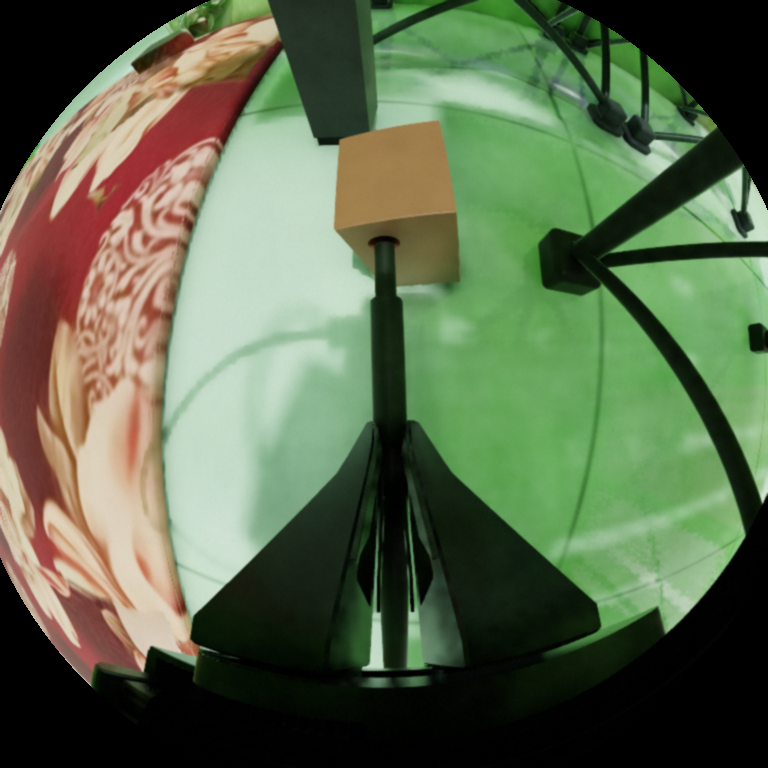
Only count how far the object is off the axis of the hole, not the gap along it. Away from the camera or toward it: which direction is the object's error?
Toward the camera.
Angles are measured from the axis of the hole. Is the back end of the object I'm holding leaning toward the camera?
Yes.
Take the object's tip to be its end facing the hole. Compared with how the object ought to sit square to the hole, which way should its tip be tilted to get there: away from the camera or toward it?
Toward it
